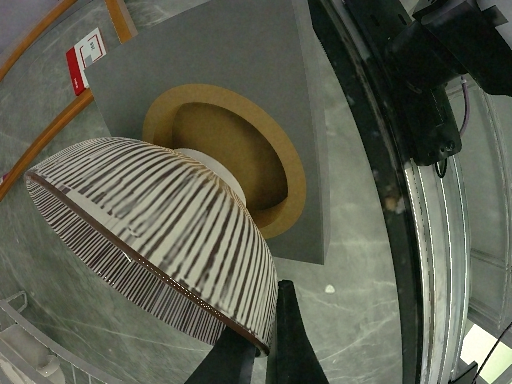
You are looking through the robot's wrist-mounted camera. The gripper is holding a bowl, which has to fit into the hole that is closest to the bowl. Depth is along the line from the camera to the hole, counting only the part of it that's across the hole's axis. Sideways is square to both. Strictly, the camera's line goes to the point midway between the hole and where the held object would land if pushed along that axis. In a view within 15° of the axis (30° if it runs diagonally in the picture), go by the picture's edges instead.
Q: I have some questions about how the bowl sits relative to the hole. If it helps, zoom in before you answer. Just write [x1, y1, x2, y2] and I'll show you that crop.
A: [100, 60, 400, 360]
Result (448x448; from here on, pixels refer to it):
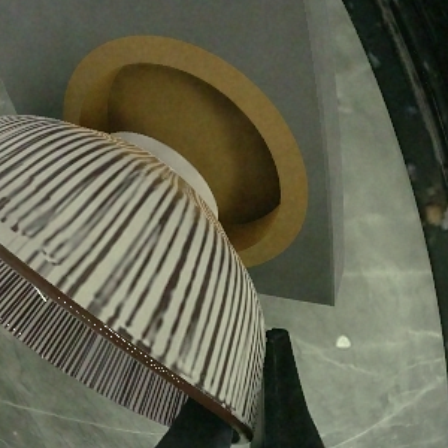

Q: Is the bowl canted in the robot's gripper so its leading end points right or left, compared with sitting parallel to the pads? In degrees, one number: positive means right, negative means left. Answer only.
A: 16

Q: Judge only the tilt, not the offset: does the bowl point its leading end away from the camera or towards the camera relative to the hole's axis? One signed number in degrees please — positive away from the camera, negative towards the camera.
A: -1

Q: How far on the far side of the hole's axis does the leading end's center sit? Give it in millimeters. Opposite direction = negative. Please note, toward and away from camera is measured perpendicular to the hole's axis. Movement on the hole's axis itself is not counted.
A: 7.6

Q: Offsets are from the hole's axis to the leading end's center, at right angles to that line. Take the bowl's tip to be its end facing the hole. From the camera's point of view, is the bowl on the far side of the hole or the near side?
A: The far side

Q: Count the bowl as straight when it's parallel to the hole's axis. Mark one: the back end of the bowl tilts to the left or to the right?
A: right

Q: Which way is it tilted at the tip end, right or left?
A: left
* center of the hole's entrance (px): [168, 173]
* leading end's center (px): [151, 193]
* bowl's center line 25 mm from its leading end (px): [110, 247]
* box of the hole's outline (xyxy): [79, 63, 280, 254]
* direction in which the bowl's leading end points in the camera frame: [0.37, -0.66, 0.66]
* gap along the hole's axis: 4.9 mm
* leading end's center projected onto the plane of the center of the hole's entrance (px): [158, 184]
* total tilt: 2°
